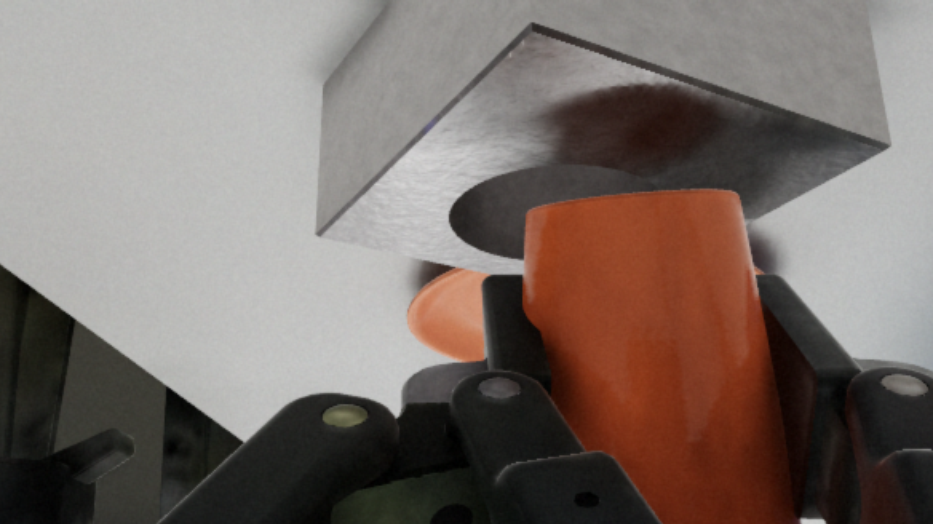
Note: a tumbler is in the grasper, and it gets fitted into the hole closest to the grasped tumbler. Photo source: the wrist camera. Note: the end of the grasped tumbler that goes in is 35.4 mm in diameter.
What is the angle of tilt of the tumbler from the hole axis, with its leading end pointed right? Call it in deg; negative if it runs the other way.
-1

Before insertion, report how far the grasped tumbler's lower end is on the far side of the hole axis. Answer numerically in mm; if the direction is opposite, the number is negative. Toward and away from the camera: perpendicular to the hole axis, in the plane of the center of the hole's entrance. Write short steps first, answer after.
Leading end at (630, 201), hole at (557, 217)
Gap along the axis ≈ 9.2 mm
Pushed straight in, it lands at (626, 146)
Its miss has a component of 66.5 px to the near side
Scale that way ≈ 2.92 px/mm
Offset = 66.5 / 2.92 = 22.8 mm
Final answer: -22.8

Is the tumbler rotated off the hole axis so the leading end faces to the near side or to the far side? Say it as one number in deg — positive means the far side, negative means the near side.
-22

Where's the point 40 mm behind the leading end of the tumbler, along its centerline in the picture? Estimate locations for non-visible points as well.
(651, 477)

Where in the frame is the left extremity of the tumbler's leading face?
(525, 210)

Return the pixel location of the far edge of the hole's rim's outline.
(563, 261)

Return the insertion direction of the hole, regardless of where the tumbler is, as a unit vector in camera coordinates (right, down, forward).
[0.01, -0.93, 0.38]

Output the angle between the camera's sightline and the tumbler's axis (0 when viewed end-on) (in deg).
85°

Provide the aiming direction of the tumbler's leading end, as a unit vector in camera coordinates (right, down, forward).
[-0.07, -1.00, 0.02]

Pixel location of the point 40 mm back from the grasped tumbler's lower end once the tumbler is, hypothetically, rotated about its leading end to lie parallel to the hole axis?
(650, 475)
